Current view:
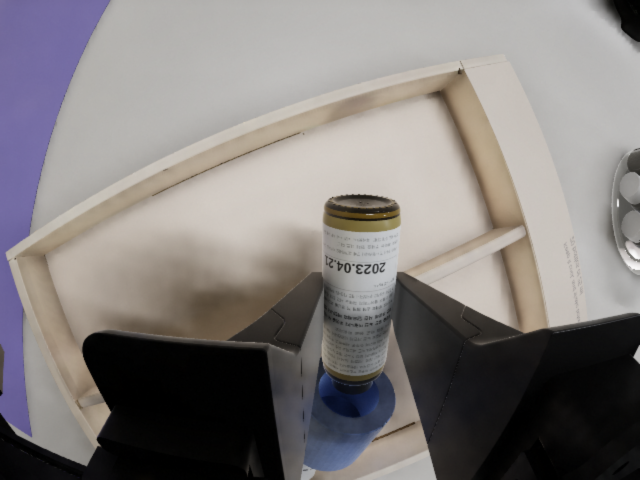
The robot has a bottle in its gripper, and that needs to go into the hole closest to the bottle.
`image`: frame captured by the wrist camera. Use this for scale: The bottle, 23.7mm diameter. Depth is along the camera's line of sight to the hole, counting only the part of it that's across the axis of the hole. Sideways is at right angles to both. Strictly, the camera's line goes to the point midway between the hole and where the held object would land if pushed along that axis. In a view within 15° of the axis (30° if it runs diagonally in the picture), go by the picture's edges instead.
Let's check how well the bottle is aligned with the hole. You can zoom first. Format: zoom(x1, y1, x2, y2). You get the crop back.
zoom(190, 130, 490, 430)
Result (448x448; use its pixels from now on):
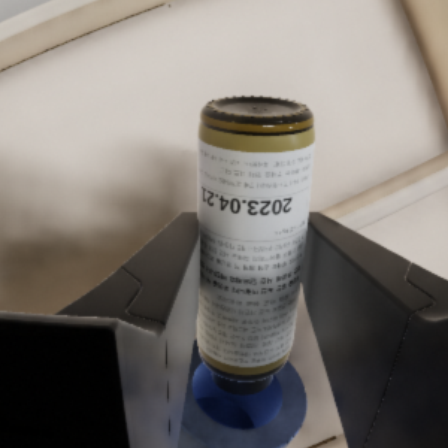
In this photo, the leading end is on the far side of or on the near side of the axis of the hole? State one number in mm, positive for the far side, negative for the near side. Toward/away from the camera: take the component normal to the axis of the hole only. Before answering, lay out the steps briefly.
Leading end at [242, 373], hole at [238, 389]
Gap along the axis ≈ 3.6 mm
Pushed straight in, it lands at [238, 381]
Its miss has a component of 7.5 px to the far side
Scale that way ≈ 2.97 px/mm
Offset = 7.5 / 2.97 = 2.5 mm
So: 2.5
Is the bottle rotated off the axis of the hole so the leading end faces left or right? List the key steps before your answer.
Leading end at [242, 373]
50 mm back along its center line: [253, 197]
If it were straight, that would be at [310, 227]
The difference has a component of 65.9 px left
At about 4.87 px/mm, that's 65.9 / 4.87 = 13.5 mm
Its rear end leans asin(13.5 / 50) = 16° that way, so its leading end points right
So: right
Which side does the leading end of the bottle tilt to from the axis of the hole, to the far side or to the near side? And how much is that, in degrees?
6° to the near side
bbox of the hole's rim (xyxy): [192, 353, 282, 429]
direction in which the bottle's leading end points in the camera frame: [0.00, 0.95, 0.32]
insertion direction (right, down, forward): [-0.20, 0.84, 0.50]
